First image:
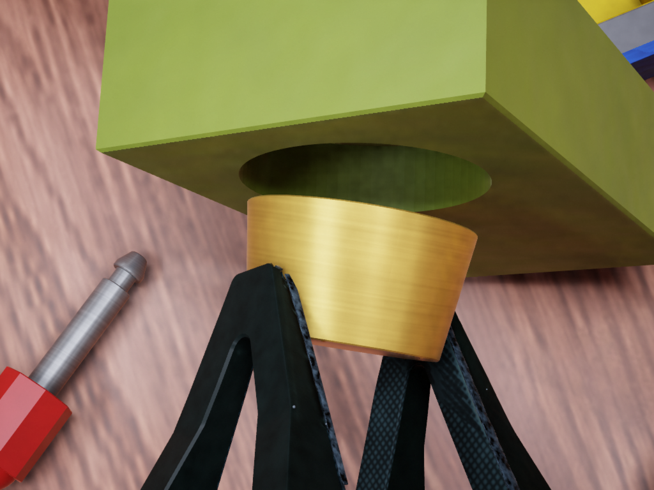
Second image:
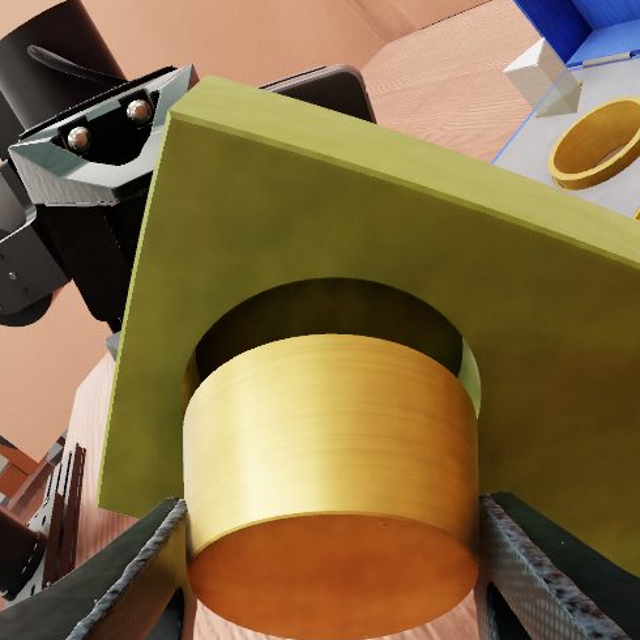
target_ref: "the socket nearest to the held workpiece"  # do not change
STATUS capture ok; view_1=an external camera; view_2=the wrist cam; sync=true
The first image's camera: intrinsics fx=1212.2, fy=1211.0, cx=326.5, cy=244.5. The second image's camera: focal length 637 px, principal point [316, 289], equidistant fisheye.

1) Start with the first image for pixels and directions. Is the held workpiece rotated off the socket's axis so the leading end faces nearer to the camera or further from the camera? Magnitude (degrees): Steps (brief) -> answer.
If it were straight, the held workpiece would be seen about 76° from end-on
It's seen about 82° from end-on
Its back end leans 82 - 76 = 6° further from the camera, so its leading end points nearer to the camera
=> nearer, 6 degrees

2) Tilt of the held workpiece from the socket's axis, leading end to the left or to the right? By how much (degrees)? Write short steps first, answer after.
Leading end at [362, 218]
20 mm back along its center line: [348, 309]
If it were straight, that would be at [359, 309]
The difference has a component of 10.9 px to the left
At about 4.65 px/mm, that's 10.9 / 4.65 = 2.3 mm
Its back end leans asin(2.3 / 20) = 7° that way, so its leading end points to the right
=> right, 7 degrees

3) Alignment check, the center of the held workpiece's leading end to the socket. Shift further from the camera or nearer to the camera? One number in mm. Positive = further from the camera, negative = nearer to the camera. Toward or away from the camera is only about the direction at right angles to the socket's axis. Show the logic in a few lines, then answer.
The first image: leading end at [362, 218], socket at [364, 181]
The second image: leading end at [330, 443], socket at [331, 413]
Let g be the gap along the axis, d the offset away from the first image's camera, and s the offset to the right in the first image
s ≈ -0.2 mm
In the first image it looks 8.2 mm out along the axis: 0.96 g + 0.28 d = 8.2
In the second image it looks -0.4 mm across the axis (right is positive): 0.66 d + 0.75 s = -0.4
Solving: g = 8.7 mm, d = -0.4 mm
=> 0.4
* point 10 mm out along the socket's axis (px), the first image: [363, 225]
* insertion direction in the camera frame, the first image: [0.04, -0.97, 0.22]
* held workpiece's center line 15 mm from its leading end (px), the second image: [331, 516]
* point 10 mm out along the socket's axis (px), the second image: [333, 449]
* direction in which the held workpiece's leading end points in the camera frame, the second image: [0.00, -0.60, 0.80]
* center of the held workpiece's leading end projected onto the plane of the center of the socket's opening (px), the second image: [329, 412]
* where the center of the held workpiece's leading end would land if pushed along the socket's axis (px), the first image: [363, 181]
